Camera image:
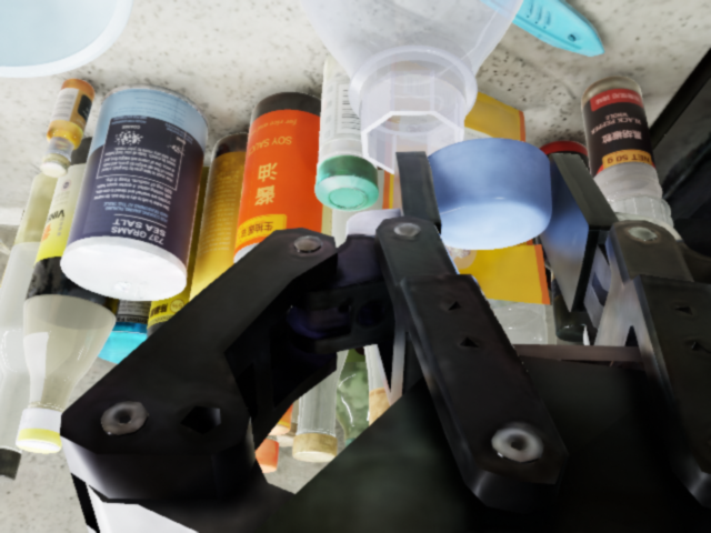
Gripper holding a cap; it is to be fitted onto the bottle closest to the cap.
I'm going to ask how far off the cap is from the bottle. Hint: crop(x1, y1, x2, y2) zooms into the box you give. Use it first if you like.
crop(260, 0, 650, 390)
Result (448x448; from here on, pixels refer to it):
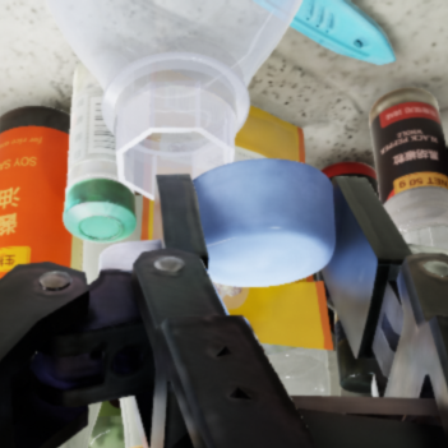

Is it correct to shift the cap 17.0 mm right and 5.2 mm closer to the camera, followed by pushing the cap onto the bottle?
Not yet. That move goes the wrong way. Tilt the cap's rear end 7° closer to the camera, pivoting on its leading end. Shift the cap 17.0 mm left and 5.2 mm closer to the camera. Then guide it straight on.

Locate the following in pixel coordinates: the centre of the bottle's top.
(174, 166)

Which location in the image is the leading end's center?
(255, 196)

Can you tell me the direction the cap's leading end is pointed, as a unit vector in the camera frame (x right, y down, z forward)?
[0.01, -0.93, 0.36]

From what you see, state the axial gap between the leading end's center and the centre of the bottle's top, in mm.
5.5 mm

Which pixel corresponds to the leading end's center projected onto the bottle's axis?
(174, 186)

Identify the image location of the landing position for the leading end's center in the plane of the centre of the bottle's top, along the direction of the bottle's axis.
(254, 176)

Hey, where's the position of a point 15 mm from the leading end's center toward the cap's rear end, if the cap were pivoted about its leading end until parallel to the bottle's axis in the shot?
(259, 256)

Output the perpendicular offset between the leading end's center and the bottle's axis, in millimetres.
17.8 mm
